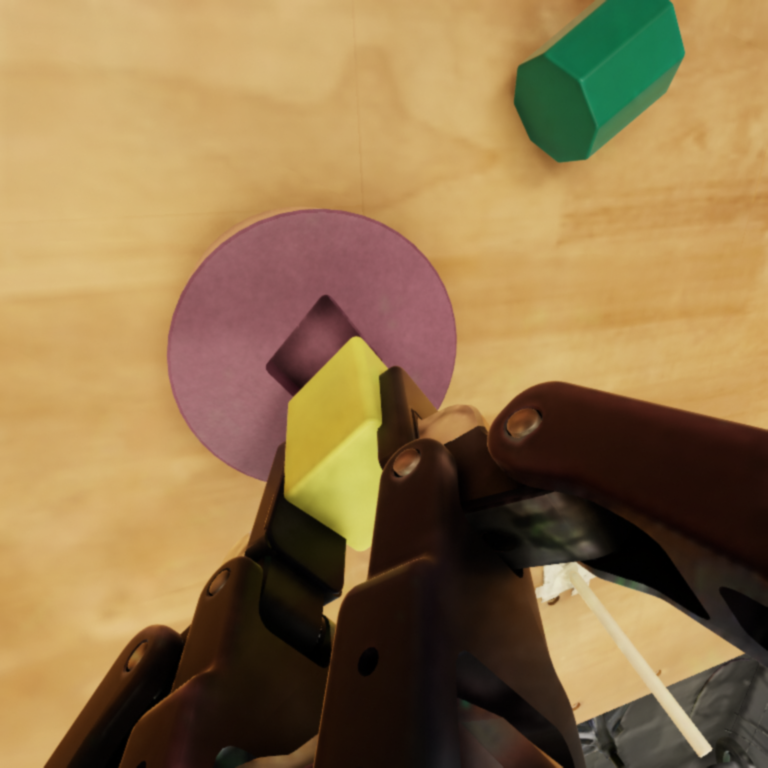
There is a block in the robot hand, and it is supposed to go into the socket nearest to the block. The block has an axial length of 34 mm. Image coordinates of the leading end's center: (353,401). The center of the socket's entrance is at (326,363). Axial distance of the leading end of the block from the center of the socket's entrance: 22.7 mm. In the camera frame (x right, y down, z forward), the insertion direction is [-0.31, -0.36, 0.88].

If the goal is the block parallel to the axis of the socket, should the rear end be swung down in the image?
No
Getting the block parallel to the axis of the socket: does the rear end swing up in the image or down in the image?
Up
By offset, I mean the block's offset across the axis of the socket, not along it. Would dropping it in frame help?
No
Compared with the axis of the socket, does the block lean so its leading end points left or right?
Right
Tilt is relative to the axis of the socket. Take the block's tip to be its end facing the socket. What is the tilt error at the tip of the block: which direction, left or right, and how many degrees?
Right, 10°
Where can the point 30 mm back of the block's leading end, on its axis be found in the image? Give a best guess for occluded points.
(363,480)
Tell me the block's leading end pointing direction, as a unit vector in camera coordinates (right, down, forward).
[-0.13, -0.56, 0.82]
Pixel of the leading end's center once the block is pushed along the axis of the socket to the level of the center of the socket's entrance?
(335,373)
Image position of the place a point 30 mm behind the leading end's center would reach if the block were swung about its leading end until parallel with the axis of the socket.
(387,454)
